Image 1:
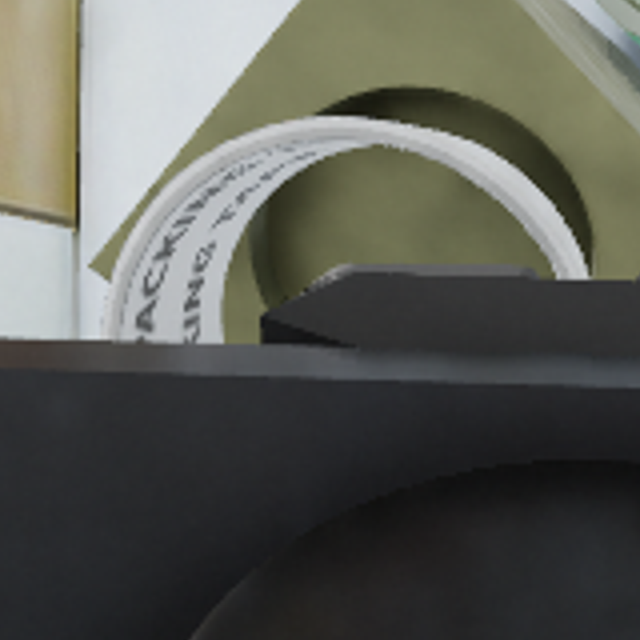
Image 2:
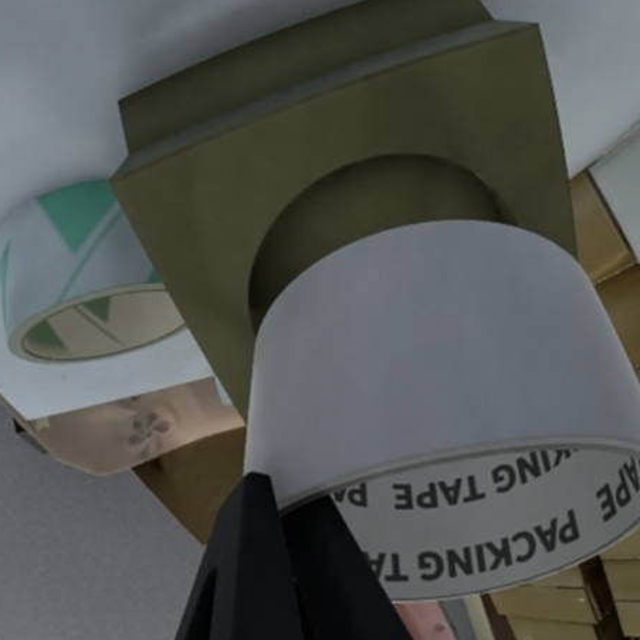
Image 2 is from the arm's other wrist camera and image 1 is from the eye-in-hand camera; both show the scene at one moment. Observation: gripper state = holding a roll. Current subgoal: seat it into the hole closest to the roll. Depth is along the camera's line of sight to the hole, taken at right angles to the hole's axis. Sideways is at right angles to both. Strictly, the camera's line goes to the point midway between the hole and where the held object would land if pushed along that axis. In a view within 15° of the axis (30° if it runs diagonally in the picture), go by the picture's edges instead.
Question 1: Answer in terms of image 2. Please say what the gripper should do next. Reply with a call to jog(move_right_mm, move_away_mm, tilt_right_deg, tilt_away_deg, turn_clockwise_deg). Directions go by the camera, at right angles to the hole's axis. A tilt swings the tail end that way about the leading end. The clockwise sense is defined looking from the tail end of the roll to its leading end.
jog(-0.7, 0.5, 13, -10, 0)
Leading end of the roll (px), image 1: (399, 330)
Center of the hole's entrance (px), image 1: (421, 265)
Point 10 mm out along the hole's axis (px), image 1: (415, 281)
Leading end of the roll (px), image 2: (431, 363)
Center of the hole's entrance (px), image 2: (394, 296)
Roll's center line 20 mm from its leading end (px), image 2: (444, 435)
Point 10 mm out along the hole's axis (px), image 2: (404, 314)
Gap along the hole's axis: 33.6 mm
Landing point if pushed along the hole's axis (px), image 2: (396, 294)
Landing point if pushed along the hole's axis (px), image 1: (421, 268)

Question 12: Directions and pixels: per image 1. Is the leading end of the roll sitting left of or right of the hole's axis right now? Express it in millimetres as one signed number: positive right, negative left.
+0.3
